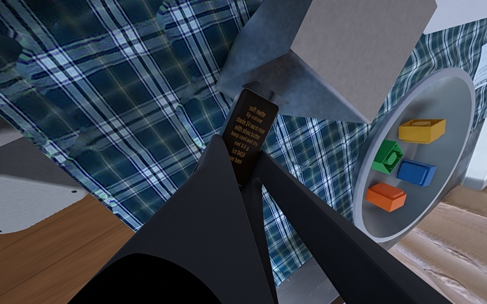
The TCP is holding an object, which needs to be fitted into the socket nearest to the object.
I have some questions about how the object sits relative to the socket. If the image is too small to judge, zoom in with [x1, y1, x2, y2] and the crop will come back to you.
[210, 40, 330, 160]
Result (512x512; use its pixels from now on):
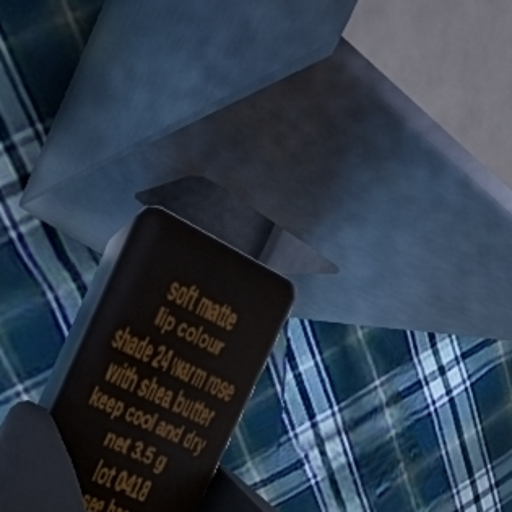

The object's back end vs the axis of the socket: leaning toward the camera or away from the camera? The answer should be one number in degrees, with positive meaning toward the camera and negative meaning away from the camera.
1

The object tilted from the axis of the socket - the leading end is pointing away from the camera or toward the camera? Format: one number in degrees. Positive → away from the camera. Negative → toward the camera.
1

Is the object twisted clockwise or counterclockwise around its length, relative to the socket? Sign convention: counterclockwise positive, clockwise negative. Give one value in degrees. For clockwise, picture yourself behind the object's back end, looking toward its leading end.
10

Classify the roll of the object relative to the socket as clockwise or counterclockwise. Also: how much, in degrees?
10° counterclockwise

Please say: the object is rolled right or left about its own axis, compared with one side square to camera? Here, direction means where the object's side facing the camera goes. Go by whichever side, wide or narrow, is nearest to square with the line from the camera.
right

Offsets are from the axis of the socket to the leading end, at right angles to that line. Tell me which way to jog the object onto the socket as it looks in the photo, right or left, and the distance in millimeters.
Right, 1.9 millimeters

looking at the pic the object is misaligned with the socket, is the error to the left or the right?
to the left
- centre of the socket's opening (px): (232, 232)
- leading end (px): (203, 253)
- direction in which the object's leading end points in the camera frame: [0.42, -0.91, -0.09]
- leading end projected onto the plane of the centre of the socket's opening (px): (217, 223)
